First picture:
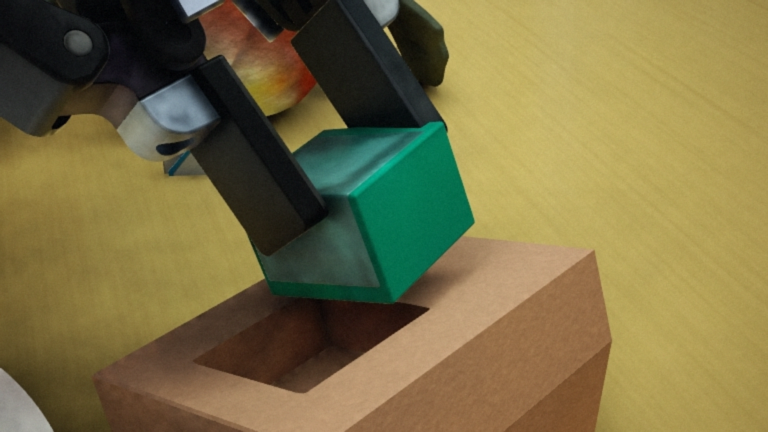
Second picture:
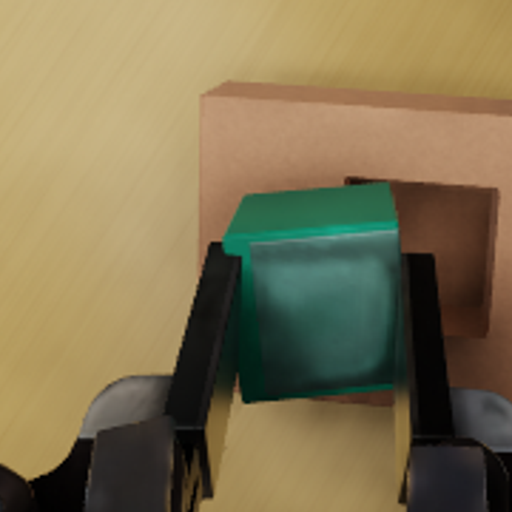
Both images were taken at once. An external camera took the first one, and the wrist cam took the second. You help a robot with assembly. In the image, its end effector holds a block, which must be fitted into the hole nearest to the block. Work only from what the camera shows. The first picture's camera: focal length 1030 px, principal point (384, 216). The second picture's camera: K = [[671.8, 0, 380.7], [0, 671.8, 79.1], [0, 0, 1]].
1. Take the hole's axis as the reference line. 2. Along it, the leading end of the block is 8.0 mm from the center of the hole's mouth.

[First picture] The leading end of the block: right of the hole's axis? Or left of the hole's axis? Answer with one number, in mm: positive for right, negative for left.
17.7
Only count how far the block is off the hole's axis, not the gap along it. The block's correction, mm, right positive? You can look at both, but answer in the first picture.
-17.7 mm
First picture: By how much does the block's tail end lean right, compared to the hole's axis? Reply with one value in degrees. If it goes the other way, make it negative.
-5
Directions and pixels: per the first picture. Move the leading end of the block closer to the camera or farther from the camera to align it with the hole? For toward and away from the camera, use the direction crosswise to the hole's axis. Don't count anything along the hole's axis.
closer
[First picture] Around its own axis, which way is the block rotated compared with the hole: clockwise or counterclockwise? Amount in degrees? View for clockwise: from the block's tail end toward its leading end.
counterclockwise, 7 degrees
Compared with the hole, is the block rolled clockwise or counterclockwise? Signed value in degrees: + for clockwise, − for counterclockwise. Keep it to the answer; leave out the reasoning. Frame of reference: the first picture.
-7
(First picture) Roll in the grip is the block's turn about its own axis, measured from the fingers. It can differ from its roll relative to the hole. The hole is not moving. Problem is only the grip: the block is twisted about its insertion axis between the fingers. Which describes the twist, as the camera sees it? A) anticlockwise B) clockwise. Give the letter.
A
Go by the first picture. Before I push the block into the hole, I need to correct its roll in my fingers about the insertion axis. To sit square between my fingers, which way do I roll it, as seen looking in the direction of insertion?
Clockwise
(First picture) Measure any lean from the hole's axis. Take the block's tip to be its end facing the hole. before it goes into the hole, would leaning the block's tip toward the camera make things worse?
no
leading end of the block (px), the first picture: (374, 259)
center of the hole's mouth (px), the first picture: (309, 335)
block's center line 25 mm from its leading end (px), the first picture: (336, 158)
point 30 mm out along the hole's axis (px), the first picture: (270, 203)
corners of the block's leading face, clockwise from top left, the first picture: (271, 296), (358, 221), (477, 222), (393, 306)
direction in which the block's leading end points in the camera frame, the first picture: [0.31, 0.87, 0.38]
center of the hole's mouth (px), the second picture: (416, 258)
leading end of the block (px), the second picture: (323, 260)
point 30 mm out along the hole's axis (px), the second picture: (414, 322)
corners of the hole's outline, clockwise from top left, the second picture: (343, 176), (501, 188), (488, 339), (336, 325)
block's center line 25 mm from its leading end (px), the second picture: (318, 315)
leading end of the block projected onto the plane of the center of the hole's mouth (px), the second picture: (328, 246)
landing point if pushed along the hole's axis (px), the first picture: (382, 292)
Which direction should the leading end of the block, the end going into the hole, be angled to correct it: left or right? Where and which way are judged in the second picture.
right
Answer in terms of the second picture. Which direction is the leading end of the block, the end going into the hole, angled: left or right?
left
